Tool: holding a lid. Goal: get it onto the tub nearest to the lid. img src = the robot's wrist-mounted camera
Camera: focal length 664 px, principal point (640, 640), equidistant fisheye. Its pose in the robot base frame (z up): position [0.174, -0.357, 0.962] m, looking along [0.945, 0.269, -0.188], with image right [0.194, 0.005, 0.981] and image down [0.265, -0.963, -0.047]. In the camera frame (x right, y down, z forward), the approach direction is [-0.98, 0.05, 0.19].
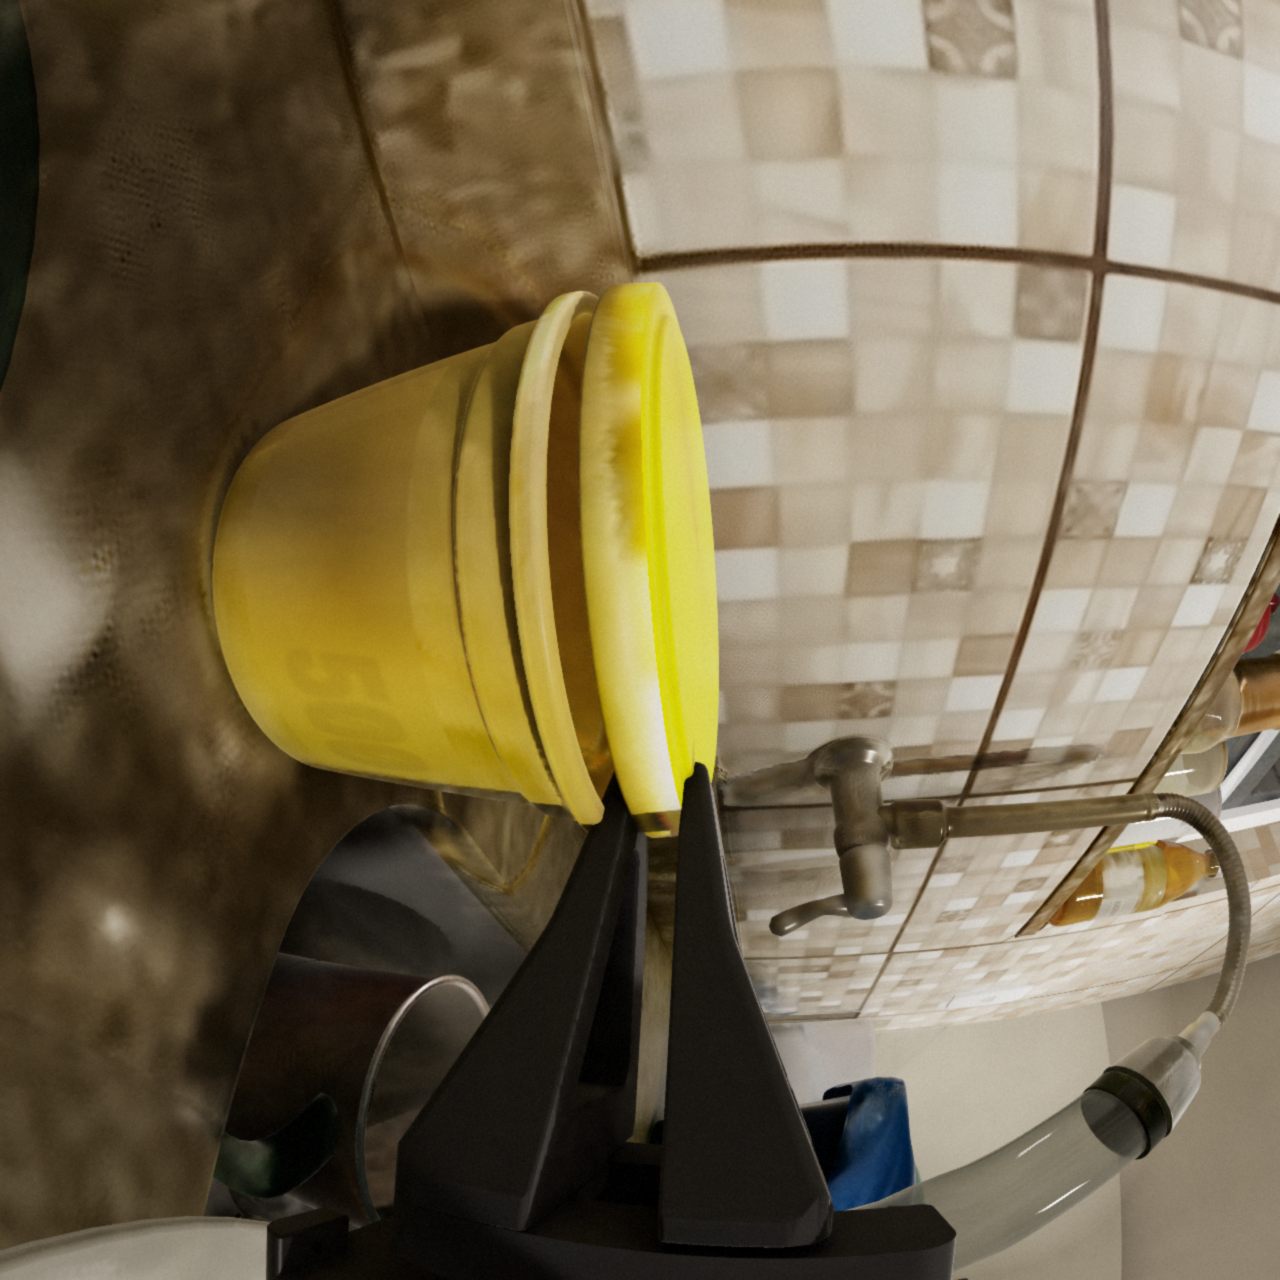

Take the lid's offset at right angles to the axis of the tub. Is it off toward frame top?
Yes
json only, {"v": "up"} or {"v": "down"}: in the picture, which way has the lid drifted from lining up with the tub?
{"v": "up"}
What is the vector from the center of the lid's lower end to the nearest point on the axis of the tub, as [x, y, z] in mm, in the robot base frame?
[-4.7, -2.7, 0.0]
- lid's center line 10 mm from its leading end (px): (698, 556)
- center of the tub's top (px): (629, 564)
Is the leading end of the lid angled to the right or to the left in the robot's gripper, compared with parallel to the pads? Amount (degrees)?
left, 90°
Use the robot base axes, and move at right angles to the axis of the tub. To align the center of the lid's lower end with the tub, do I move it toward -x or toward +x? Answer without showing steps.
-x
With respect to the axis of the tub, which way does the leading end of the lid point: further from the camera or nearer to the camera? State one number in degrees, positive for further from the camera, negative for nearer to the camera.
0
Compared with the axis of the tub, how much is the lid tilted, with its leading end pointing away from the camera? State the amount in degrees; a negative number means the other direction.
0
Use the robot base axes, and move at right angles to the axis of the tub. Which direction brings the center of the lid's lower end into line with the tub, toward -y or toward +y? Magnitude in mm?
-y, 2.7 mm
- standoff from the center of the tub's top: 4.0 mm
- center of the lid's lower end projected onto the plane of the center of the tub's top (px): (634, 561)
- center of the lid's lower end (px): (652, 559)
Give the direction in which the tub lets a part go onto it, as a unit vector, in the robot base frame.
[0.00, 0.00, -1.00]
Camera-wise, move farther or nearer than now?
Nearer
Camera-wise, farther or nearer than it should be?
Farther
